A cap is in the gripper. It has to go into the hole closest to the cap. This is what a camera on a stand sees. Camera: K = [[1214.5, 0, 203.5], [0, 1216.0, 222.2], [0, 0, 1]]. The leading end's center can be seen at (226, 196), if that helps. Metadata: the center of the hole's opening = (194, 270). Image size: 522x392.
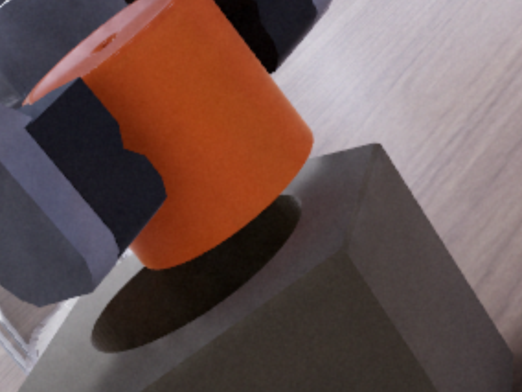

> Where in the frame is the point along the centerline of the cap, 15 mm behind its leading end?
(151, 103)

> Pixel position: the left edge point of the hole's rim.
(91, 342)

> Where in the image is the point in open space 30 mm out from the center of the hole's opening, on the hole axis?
(58, 77)

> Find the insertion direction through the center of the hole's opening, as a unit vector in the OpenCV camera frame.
[0.55, 0.79, 0.27]

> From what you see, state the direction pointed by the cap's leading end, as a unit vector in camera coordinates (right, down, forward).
[0.60, 0.74, 0.30]

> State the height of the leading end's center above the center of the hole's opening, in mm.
7

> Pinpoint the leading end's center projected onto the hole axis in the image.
(165, 228)

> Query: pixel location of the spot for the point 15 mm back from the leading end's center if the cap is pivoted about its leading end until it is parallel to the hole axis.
(158, 97)

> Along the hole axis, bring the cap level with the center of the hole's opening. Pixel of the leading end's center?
(255, 239)

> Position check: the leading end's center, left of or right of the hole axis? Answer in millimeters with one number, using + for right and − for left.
9

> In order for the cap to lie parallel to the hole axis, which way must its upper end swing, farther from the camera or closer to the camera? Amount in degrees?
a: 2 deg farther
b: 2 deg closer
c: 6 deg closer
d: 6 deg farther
a

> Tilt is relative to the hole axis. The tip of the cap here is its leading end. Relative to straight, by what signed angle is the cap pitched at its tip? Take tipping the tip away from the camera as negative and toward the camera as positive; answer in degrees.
-2°

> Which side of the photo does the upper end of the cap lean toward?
The left.

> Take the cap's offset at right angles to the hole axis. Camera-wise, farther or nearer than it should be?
Nearer

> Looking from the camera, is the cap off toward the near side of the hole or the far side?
Near side
